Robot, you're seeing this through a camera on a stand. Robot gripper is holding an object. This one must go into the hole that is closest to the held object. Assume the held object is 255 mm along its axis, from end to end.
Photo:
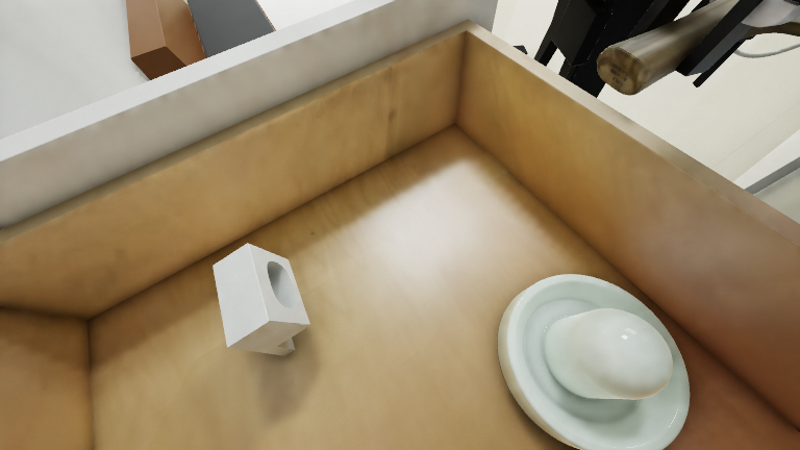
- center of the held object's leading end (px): [617, 72]
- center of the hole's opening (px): [282, 284]
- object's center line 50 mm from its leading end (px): [694, 35]
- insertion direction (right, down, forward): [-0.84, 0.54, 0.04]
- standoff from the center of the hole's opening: 23.41 cm
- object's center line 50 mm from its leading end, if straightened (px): [694, 23]
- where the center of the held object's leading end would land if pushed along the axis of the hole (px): [280, 286]

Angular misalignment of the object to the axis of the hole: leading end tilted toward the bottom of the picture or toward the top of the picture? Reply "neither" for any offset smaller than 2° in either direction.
up

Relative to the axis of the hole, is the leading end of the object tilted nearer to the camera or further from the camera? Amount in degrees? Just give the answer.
nearer, 3.0°

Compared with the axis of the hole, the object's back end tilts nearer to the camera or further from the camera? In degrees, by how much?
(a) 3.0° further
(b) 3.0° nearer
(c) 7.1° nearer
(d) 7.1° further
a

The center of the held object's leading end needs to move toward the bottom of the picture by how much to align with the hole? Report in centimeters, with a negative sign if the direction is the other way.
-0.10

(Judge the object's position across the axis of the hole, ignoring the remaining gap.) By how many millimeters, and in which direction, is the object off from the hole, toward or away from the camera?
2.9 mm toward the camera

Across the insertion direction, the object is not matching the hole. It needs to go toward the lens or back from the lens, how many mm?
Back from the lens, 2.9 mm.
